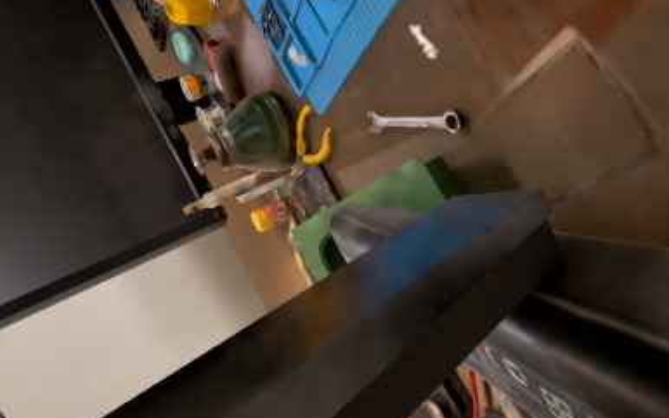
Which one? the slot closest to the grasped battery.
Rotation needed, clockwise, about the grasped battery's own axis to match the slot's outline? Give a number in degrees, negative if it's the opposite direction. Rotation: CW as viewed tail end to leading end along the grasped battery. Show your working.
Across its leading end, its midline runs from [344, 259] to [375, 239]
Matched to the slot, that would run from [344, 259] to [375, 239]
So it's rolled about 0°
So: 0
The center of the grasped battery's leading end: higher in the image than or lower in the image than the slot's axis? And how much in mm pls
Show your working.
Leading end at [359, 249], slot at [350, 273]
Gap along the axis ≈ 11.4 mm
Pushed straight in, it lands at [360, 249]
Its miss has a component of 24.0 px toward the top of the picture
Scale that way ≈ 1.99 px/mm
Offset = 24.0 / 1.99 = 12.1 mm
So: 12.1 mm higher
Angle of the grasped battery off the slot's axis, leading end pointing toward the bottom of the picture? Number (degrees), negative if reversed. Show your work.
Leading end at [359, 249]
50 mm back along its center line: [398, 267]
If it were straight, that would be at [358, 246]
The difference has a component of 20.5 px toward the bottom of the picture
At about 2.68 px/mm, that's 20.5 / 2.68 = 7.6 mm
Its tail end leans asin(7.6 / 50) = 9° that way, so its leading end points toward the top of the picture
So: -9
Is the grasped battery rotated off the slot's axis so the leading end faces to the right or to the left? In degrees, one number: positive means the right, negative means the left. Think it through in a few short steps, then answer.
Leading end at [359, 249]
50 mm back along its center line: [398, 267]
If it were straight, that would be at [358, 246]
The difference has a component of 39.8 px to the right
At about 2.64 px/mm, that's 39.8 / 2.64 = 15.1 mm
Its tail end leans asin(15.1 / 50) = 18° that way, so its leading end points to the left
So: -18
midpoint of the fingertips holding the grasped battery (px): [568, 348]
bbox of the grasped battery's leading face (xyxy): [329, 203, 395, 294]
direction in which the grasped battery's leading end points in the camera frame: [-0.33, 0.01, 0.95]
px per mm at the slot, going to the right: 2.0
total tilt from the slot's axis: 20°
